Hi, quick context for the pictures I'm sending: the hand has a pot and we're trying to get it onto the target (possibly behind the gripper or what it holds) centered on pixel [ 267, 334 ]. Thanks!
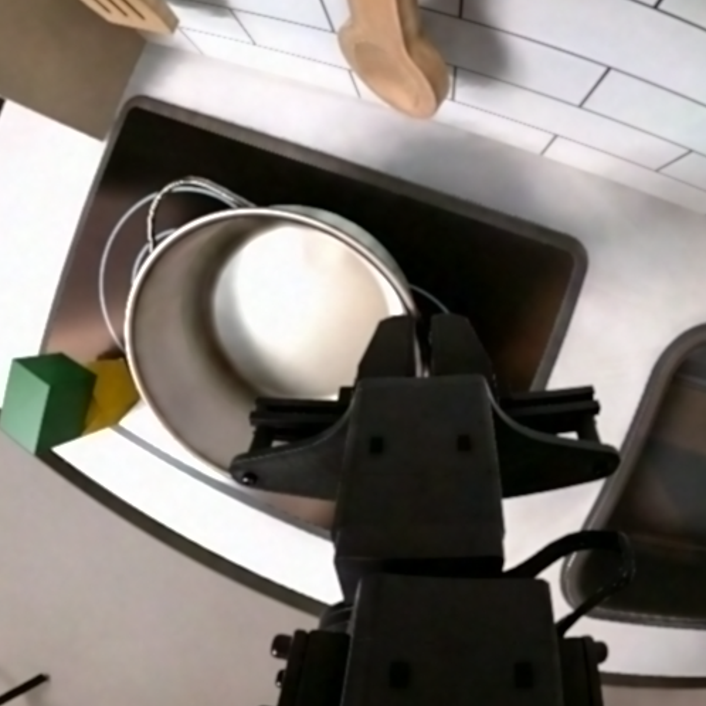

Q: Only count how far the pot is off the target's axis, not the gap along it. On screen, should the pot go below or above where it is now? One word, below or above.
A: below
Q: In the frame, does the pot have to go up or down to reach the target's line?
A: It has to go down in the frame.
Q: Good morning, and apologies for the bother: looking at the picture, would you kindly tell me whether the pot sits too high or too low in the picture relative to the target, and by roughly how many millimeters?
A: Too high, by 3 mm
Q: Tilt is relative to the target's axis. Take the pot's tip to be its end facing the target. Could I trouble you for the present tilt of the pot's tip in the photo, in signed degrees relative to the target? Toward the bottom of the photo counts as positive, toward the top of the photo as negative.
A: -16.3°
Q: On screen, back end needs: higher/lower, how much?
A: Higher, 16.3°
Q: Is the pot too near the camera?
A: Yes
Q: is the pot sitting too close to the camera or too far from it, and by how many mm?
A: too close to the camera, 23 mm
